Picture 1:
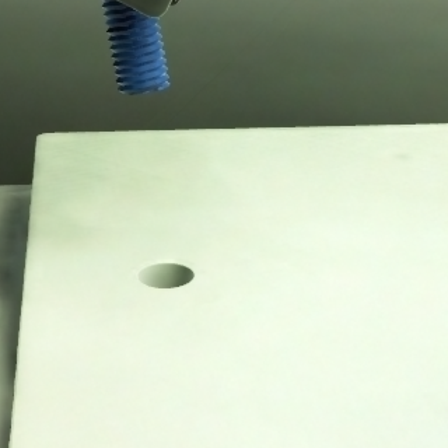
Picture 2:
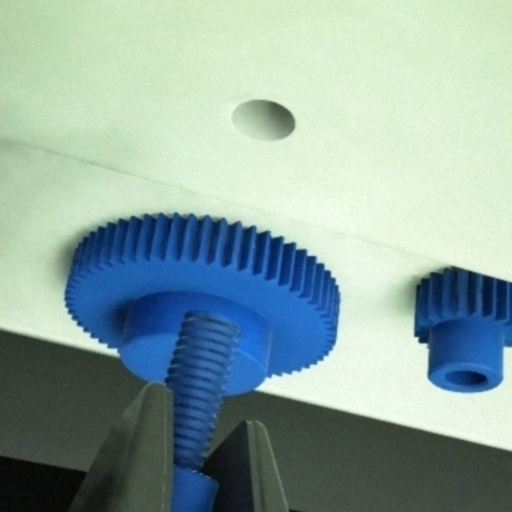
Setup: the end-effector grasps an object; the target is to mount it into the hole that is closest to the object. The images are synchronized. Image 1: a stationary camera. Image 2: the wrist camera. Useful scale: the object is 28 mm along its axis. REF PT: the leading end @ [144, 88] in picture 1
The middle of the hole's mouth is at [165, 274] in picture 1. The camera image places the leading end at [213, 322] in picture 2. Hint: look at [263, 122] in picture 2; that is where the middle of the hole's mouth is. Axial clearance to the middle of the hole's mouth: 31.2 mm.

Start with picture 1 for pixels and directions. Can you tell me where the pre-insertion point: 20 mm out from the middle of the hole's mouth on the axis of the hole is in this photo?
[166, 160]

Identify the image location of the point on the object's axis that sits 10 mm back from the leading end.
[132, 24]

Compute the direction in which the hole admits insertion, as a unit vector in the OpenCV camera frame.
[-0.05, 0.94, 0.33]

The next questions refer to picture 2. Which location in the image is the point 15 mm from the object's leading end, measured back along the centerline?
[182, 431]

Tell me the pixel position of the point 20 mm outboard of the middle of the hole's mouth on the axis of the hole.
[244, 241]

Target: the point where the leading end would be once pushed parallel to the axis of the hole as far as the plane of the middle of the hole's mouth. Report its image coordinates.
[244, 131]

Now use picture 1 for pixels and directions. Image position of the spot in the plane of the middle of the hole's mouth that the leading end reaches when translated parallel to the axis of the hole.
[145, 271]

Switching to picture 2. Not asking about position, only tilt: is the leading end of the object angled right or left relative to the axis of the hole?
Right

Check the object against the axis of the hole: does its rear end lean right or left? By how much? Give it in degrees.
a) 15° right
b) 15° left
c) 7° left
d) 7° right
c

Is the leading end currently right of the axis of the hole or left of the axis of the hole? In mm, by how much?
Left, 2.4 mm

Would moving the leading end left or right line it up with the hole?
Right

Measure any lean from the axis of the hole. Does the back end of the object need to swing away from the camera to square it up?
No

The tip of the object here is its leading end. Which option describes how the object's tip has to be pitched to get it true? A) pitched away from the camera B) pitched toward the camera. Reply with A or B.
A

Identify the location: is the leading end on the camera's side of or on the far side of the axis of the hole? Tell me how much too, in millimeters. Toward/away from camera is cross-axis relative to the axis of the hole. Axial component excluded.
Far side, 2.8 mm

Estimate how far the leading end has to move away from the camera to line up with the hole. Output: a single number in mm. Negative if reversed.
-2.8

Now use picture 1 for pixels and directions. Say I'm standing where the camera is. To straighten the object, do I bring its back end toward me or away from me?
Toward

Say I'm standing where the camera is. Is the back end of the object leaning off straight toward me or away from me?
Away
